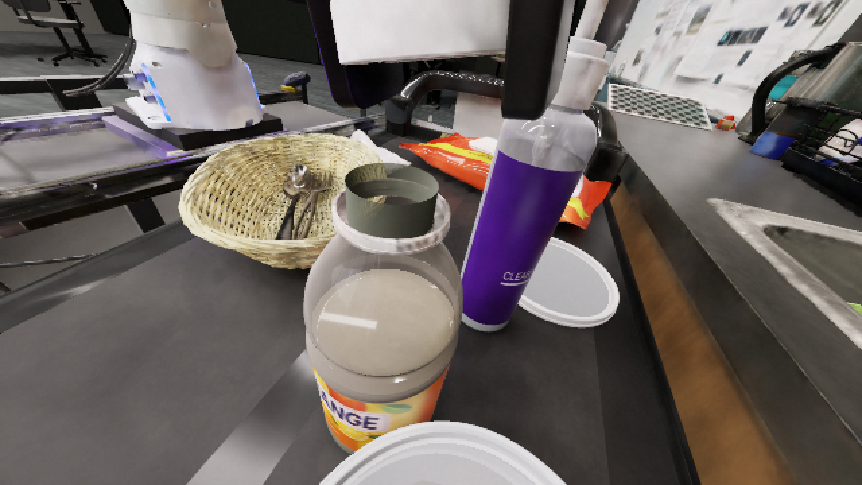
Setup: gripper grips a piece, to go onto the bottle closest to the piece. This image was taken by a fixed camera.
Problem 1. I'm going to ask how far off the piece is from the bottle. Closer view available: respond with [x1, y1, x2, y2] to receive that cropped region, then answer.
[200, 0, 620, 420]
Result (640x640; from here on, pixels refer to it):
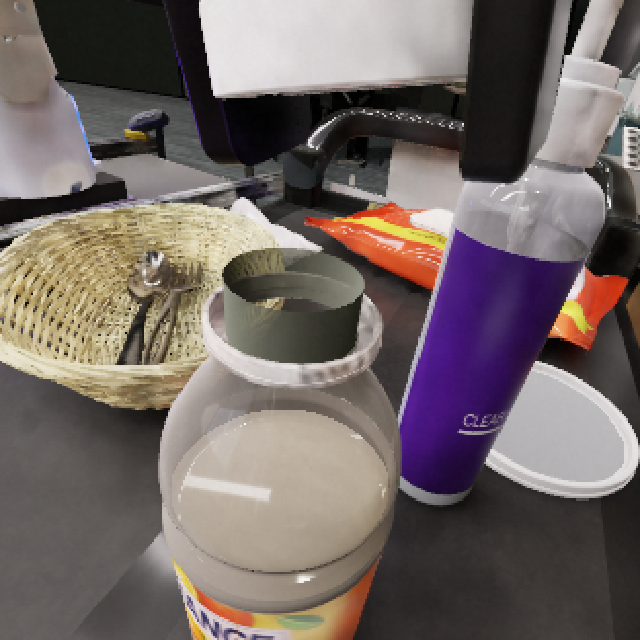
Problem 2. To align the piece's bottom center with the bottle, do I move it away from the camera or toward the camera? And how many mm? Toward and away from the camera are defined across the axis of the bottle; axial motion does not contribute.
away, 7.4 mm
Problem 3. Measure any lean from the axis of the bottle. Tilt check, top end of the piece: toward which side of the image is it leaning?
Left
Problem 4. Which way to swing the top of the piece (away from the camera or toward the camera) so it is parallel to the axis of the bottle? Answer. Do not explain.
toward
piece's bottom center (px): [353, 89]
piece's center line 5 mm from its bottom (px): [351, 40]
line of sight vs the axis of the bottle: 60°
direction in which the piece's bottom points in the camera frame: [0.06, 0.83, 0.55]
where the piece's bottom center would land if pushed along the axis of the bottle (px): [326, 334]
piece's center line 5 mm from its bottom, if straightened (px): [359, 40]
